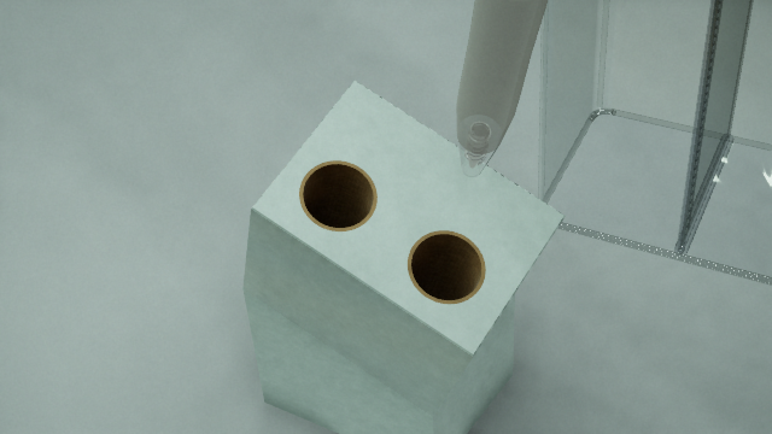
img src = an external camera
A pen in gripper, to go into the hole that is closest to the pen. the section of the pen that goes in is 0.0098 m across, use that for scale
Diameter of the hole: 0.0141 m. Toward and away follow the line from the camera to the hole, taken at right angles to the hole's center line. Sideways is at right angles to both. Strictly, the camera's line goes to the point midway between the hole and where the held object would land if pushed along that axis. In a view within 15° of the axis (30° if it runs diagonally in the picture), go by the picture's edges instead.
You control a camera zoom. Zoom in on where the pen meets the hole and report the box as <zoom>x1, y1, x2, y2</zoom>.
<zoom>290, 0, 610, 320</zoom>
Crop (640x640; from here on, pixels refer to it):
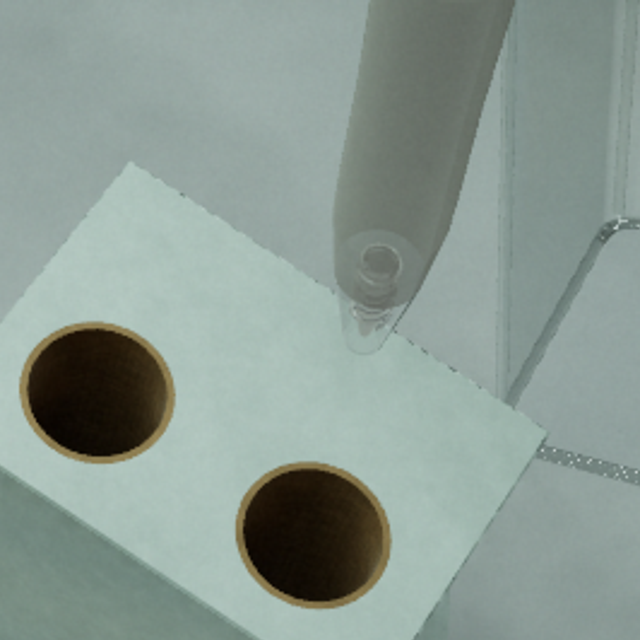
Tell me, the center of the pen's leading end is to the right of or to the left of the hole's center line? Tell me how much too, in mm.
left, 3.7 mm
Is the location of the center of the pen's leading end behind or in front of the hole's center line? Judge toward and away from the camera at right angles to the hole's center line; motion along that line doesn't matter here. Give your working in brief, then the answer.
Leading end at [362, 340], hole at [313, 534]
Gap along the axis ≈ 29.0 mm
Pushed straight in, it lands at [303, 469]
Its miss has a component of 54.6 px away from the viewer
Scale that way ≈ 9.1 px/mm
Offset = 54.6 / 9.1 = 6.0 mm
So: behind
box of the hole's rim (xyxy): [243, 469, 383, 601]
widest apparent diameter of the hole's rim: 143 px
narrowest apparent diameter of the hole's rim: 129 px
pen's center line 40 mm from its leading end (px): [425, 75]
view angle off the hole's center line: 25°
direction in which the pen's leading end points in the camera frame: [-0.05, 0.46, 0.89]
